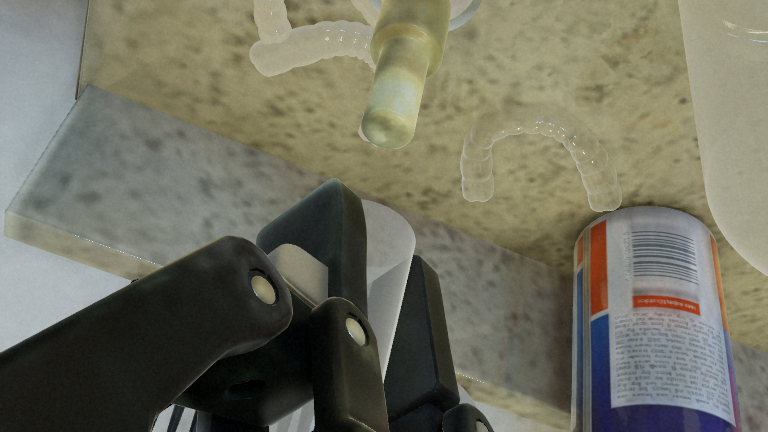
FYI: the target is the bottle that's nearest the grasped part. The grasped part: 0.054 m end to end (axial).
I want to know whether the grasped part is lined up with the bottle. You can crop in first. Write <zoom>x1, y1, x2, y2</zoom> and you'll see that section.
<zoom>240, 70, 490, 320</zoom>
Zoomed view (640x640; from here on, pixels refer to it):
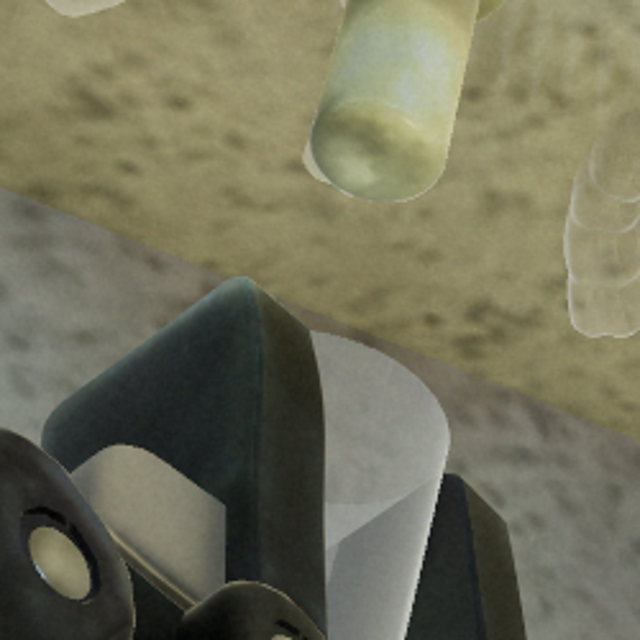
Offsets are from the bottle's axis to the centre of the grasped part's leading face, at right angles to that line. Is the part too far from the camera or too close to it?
Too far from the camera, by 4.3 mm.
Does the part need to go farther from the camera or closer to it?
Closer to the camera, by 4.3 mm.
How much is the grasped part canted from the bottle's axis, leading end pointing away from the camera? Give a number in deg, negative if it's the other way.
0
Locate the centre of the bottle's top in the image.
(375, 158)
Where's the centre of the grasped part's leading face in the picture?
(318, 420)
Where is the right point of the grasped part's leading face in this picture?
(447, 453)
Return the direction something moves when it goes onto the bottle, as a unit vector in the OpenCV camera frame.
[0.16, -0.74, 0.66]
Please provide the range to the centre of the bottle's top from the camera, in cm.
18.1 cm
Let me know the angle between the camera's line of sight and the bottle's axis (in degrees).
43
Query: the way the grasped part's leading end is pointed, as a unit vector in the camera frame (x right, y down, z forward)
[0.18, -0.74, 0.65]
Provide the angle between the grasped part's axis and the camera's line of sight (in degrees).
51
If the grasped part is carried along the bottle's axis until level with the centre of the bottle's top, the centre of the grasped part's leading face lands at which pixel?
(372, 194)
